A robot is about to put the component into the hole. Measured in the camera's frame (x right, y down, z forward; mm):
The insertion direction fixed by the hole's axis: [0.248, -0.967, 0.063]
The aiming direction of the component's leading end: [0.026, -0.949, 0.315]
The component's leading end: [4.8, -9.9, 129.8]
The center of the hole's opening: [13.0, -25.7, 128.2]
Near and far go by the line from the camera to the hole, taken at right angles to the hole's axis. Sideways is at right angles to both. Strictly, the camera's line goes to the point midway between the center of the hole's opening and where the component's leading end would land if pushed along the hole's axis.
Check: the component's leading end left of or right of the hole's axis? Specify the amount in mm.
4.1 mm left
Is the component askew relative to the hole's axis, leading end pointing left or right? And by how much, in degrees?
12.6 degrees left
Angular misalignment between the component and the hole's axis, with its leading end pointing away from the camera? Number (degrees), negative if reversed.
+14.8
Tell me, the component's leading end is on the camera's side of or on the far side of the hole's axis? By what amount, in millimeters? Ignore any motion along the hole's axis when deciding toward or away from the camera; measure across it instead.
2.6 mm to the far side
